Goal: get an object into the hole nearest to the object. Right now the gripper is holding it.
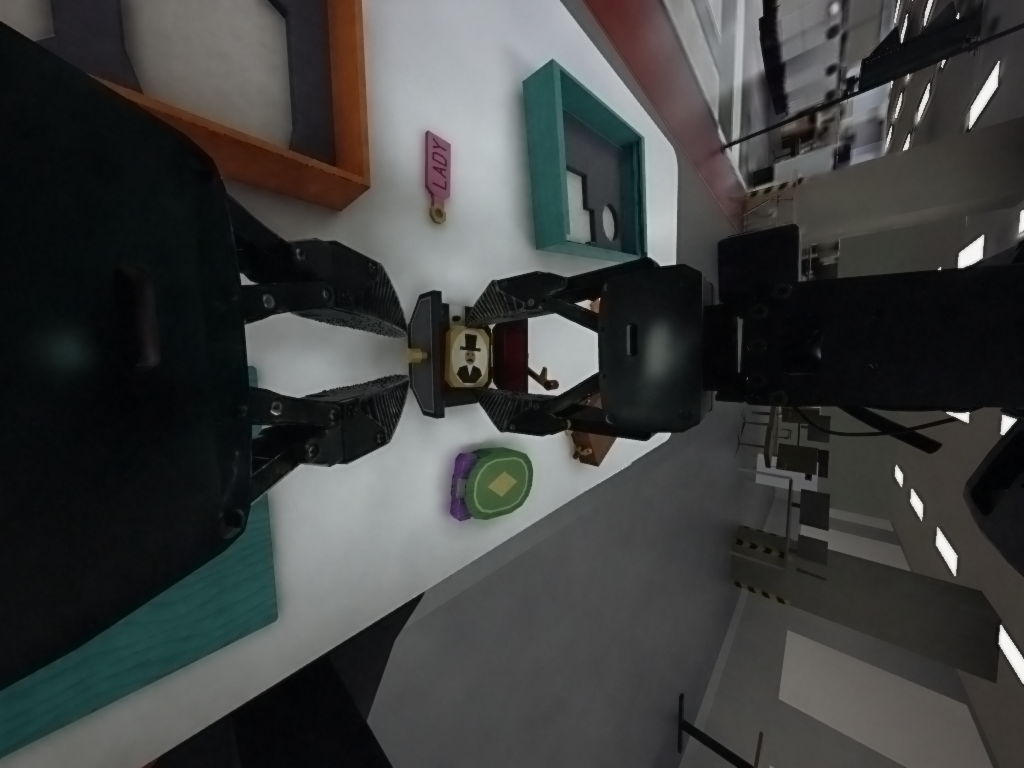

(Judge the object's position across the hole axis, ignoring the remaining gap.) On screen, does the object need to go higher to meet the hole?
No
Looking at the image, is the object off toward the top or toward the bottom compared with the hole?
It's off toward the top of the image.
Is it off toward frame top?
Yes
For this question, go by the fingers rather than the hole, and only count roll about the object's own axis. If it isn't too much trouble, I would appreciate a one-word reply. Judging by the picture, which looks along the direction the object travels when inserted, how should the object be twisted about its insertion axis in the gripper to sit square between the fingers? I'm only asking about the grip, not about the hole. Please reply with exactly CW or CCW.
CCW
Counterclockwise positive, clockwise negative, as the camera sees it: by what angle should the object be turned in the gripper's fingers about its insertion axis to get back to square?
6°
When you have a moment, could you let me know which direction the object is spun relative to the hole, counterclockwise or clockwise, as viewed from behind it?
Clockwise
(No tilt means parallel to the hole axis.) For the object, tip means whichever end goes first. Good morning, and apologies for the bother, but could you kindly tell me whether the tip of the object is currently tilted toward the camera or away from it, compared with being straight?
Away
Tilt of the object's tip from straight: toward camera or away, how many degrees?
Away, 4°
